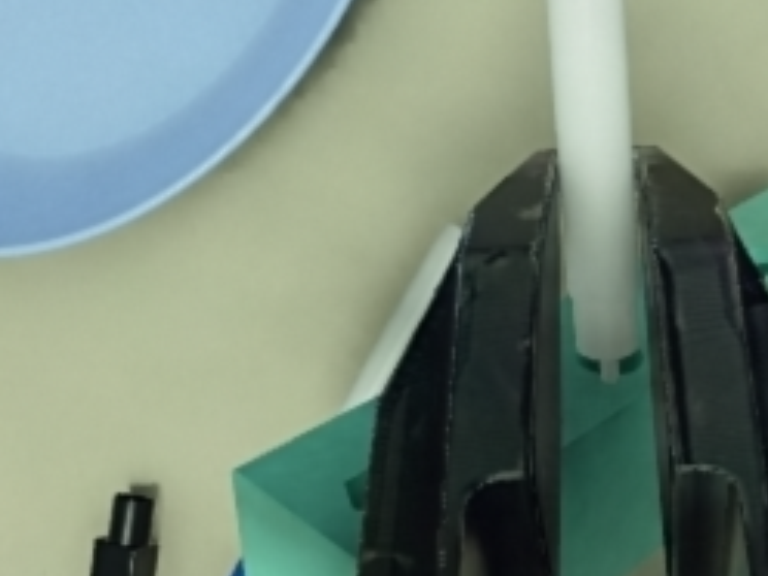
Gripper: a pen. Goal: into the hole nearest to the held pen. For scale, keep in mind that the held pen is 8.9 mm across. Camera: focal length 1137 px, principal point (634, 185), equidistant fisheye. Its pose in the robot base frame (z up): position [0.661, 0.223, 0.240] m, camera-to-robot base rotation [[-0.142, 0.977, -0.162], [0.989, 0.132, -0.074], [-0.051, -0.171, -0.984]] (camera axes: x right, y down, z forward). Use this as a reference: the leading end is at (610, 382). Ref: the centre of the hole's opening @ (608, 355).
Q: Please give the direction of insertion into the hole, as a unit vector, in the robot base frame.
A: [0.85, 0.00, -0.53]
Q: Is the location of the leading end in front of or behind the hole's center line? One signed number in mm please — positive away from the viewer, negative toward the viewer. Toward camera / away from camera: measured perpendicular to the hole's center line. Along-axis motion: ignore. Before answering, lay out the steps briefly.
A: Leading end at (610, 382), hole at (608, 355)
Gap along the axis ≈ 1.6 mm
Pushed straight in, it lands at (609, 392)
Its miss has a component of 36.7 px toward the viewer
Scale that way ≈ 3.99 px/mm
Offset = 36.7 / 3.99 = 9.2 mm
Answer: -9.2
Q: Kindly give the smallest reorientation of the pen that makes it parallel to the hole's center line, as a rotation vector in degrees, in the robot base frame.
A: [-4, 0, -7]
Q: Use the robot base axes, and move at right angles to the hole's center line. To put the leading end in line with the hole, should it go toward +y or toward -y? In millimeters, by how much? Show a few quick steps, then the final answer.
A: Move to the right ≈ -0.6 mm, along [-0.05, 1.00, -0.07]
Move away from the viewer ≈ 9.2 mm, along [-0.53, -0.09, -0.84]
y: -0.6 × 1.0 + 9.2 × -0.09 = -1.4 mm
Answer: 1.4 mm -y
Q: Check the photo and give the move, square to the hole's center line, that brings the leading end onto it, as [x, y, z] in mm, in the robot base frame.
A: [-4.8, -1.4, -7.7]
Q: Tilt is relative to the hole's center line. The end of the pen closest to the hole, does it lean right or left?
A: It leans right.
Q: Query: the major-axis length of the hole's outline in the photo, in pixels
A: 71
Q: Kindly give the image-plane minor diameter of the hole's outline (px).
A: 37
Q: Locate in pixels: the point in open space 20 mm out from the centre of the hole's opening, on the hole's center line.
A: (621, 223)
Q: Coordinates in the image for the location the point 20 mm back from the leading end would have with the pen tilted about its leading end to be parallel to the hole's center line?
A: (624, 243)
